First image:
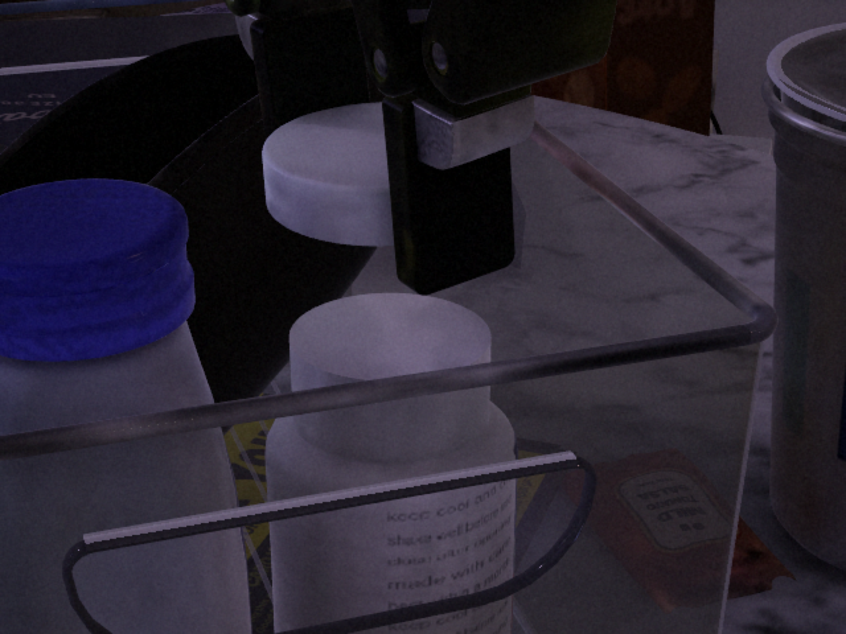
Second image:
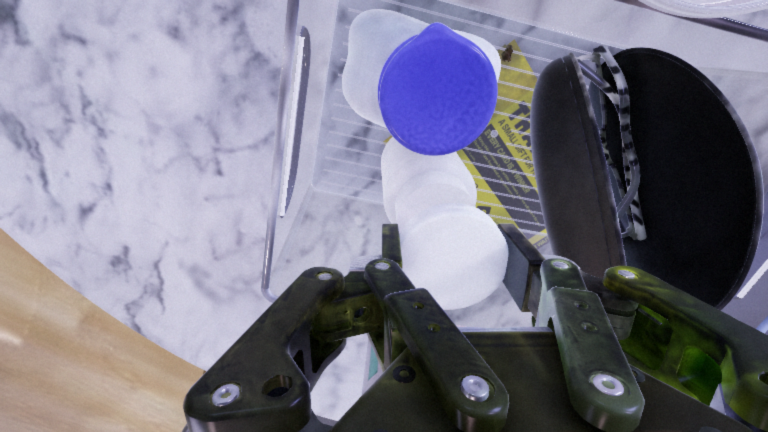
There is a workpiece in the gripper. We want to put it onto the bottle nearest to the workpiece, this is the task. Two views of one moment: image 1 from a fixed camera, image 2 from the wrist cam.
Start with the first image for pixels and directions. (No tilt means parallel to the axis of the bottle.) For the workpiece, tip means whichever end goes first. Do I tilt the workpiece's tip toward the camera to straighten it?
Yes.
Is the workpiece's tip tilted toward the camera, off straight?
No.
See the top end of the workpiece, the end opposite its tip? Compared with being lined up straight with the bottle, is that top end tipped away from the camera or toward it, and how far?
Toward the camera, 2 degrees.
